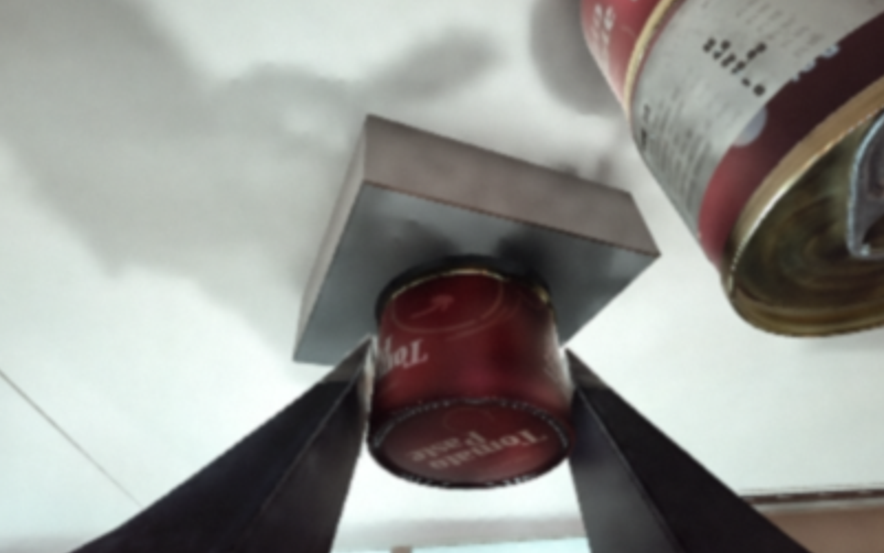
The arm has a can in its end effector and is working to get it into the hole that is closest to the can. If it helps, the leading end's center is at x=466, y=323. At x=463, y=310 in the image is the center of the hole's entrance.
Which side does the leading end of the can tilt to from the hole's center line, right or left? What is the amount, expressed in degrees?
Right, 4°
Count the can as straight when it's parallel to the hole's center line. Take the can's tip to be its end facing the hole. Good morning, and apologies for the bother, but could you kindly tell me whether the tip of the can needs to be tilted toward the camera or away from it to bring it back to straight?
Toward
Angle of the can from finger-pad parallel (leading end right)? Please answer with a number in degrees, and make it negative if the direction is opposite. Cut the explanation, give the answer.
-3
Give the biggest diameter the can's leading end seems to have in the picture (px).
177 px
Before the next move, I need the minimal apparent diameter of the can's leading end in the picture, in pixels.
110 px
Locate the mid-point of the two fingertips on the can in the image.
x=469, y=350
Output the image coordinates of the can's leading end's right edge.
x=555, y=317
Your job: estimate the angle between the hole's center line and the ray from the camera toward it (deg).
57°
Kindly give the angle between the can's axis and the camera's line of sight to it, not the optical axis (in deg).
53°
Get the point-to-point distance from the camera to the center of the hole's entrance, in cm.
15.6 cm
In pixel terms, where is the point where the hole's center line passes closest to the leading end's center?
x=465, y=323
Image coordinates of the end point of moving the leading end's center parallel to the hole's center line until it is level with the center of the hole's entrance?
x=465, y=310
